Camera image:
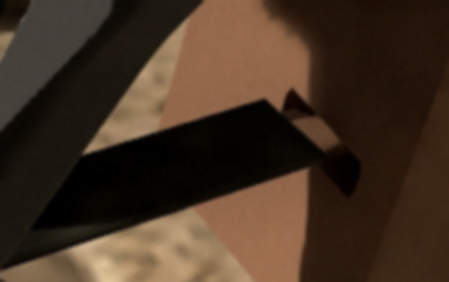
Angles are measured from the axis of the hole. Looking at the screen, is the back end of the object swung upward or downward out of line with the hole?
downward
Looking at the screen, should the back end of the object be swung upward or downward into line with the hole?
upward
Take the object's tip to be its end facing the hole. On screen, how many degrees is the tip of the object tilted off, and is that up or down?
4.4°, up
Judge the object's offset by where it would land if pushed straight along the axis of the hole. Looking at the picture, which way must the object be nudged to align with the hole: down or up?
Down
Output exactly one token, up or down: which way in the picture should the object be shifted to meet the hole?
down
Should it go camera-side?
No.
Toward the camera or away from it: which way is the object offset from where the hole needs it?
Toward
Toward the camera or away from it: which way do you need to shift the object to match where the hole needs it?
Away
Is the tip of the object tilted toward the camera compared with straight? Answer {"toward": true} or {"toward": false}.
{"toward": false}
